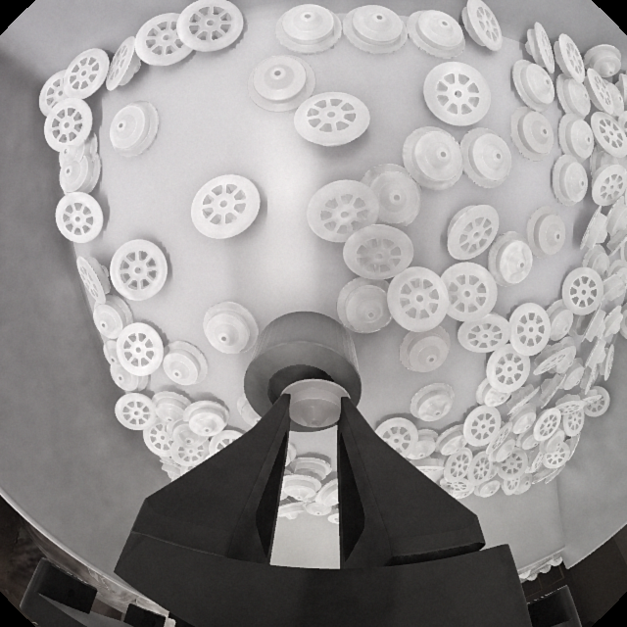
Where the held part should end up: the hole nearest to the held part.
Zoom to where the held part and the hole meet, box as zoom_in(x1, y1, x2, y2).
zoom_in(230, 260, 420, 450)
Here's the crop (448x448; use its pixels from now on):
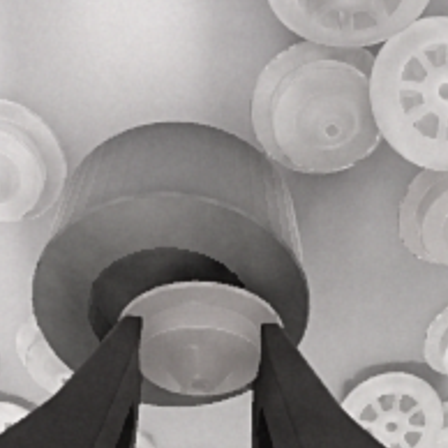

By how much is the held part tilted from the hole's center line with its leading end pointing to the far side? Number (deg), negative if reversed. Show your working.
If it were straight, the held part would be seen about 41° from end-on
It's seen about 54° from end-on
Its rear end leans 54 - 41 = 13° to the far side, so its leading end points to the near side
Final answer: -13

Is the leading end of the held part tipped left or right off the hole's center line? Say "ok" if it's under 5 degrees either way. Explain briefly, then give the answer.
Leading end at (200, 329)
10 mm back along its center line: (198, 378)
If it were straight, that would be at (199, 369)
The difference has a component of 0.1 px left
At about 6.17 px/mm, that's 0.1 / 6.17 = 0.0 mm
Its rear end leans asin(0.0 / 10) = 0° that way
Final answer: ok

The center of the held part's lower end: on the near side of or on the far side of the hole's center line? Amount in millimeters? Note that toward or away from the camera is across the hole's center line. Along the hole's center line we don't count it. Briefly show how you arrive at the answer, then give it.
Leading end at (200, 329), hole at (169, 315)
Gap along the axis ≈ 3.8 mm
Pushed straight in, it lands at (200, 315)
Its miss has a component of 1.8 px to the near side
Scale that way ≈ 4.25 px/mm
Offset = 1.8 / 4.25 = 0.4 mm
Final answer: near side, 0.4 mm

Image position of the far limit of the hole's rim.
(167, 373)
